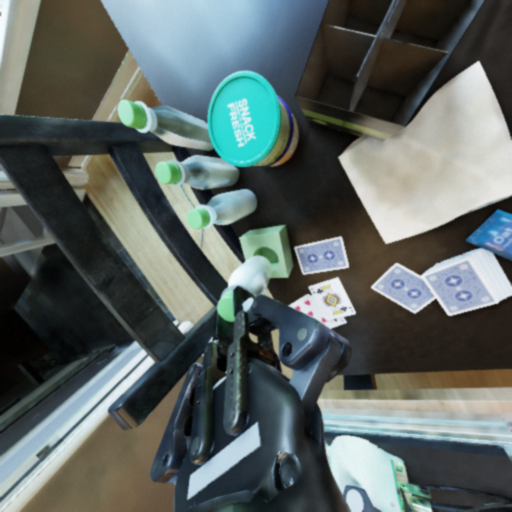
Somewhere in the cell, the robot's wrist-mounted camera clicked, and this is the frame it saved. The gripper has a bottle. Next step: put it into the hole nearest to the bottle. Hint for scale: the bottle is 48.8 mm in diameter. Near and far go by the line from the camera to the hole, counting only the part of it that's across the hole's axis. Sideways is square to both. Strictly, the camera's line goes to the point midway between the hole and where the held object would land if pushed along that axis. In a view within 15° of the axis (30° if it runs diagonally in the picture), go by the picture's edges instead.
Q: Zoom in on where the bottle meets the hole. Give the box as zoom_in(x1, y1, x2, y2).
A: zoom_in(190, 210, 300, 320)
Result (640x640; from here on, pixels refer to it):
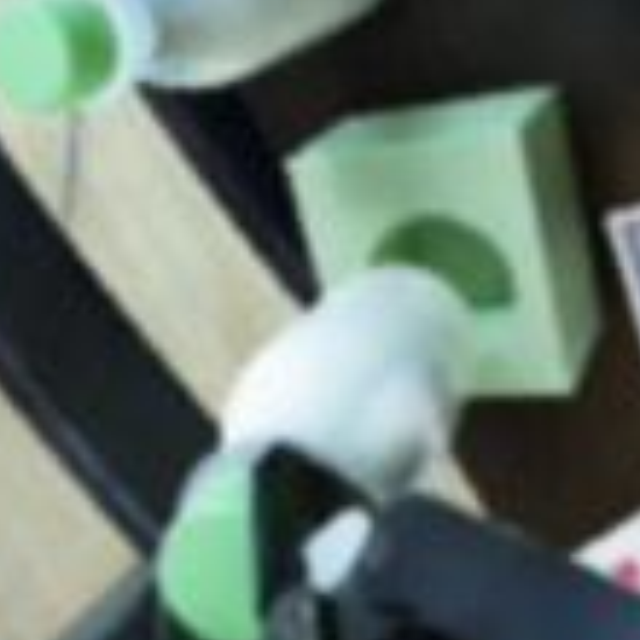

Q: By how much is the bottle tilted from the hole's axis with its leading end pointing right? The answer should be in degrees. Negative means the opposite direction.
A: -1

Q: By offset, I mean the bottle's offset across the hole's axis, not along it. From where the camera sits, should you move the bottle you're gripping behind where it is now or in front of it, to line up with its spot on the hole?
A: In front

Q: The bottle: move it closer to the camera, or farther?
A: Closer

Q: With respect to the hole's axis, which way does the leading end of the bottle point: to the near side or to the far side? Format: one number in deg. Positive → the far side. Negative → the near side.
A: 19

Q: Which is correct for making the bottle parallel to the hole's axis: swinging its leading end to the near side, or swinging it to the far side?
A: near side

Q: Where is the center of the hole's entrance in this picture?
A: (440, 288)

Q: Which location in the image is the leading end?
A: (396, 345)

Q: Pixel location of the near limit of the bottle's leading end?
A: (445, 282)

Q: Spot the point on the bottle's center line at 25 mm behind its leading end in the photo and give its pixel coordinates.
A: (382, 365)

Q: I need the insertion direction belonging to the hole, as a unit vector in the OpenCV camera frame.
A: [0.36, -0.38, 0.85]

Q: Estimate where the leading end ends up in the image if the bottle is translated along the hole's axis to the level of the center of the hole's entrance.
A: (430, 302)
